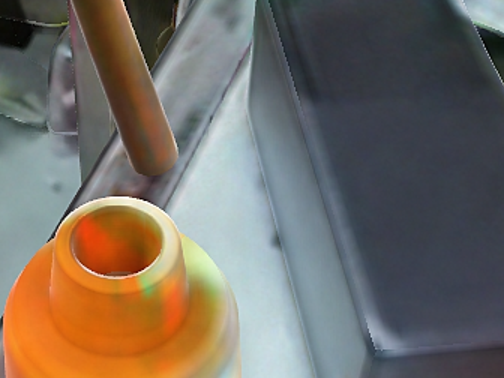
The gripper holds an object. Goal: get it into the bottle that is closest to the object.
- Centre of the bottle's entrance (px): (117, 240)
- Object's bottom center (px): (154, 159)
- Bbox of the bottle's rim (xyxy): [72, 207, 161, 276]
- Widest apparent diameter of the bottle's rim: 90 px
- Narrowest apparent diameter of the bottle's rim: 69 px
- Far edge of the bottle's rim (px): (116, 207)
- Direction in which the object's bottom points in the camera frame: [0.18, 0.52, 0.83]
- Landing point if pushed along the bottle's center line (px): (155, 275)
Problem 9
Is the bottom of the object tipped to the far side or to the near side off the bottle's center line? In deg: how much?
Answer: 12° to the far side
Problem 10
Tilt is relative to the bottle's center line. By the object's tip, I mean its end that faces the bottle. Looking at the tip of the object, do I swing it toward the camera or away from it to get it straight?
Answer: Toward
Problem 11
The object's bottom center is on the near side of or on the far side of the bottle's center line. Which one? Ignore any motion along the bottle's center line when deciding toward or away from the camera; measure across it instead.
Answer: Near side
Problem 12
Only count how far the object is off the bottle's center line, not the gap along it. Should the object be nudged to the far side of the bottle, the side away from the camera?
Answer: Yes
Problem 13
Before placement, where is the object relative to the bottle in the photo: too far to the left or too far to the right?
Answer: It's too far to the right.
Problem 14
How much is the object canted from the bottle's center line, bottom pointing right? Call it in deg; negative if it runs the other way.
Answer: 9
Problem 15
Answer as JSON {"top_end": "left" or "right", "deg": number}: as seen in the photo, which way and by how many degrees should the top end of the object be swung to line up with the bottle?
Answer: {"top_end": "right", "deg": 9}
